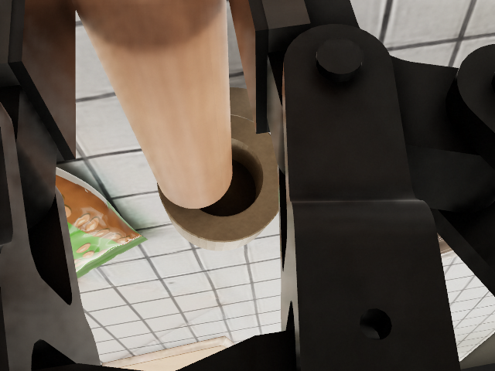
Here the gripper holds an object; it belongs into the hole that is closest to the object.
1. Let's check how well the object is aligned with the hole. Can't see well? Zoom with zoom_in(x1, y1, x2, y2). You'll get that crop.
zoom_in(90, 70, 300, 280)
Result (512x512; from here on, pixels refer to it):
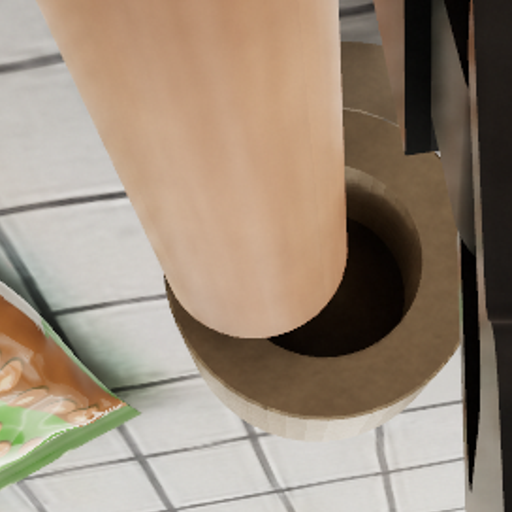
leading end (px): (256, 253)
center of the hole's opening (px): (324, 259)
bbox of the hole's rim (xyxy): [225, 163, 422, 357]
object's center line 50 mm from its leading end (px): (223, 117)
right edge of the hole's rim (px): (422, 260)
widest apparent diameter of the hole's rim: 198 px
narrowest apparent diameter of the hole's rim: 193 px
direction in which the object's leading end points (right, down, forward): [-0.01, 0.28, 0.96]
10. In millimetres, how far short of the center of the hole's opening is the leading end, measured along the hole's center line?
Hard to tell from nearly end-on: roughly 0 to 15 mm. A side view would settle it.
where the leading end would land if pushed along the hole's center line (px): (257, 260)
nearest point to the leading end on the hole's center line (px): (325, 251)
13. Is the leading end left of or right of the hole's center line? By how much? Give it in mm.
left, 10 mm
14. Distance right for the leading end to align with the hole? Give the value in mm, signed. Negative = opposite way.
10
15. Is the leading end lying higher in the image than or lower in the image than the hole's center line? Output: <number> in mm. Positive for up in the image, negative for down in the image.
0
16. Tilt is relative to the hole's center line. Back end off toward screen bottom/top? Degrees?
Toward screen top, 6°
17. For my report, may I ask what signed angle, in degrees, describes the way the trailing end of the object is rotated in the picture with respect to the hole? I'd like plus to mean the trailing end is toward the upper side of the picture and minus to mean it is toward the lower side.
+6°
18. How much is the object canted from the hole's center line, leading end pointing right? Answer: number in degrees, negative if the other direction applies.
3
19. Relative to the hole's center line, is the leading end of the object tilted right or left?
right
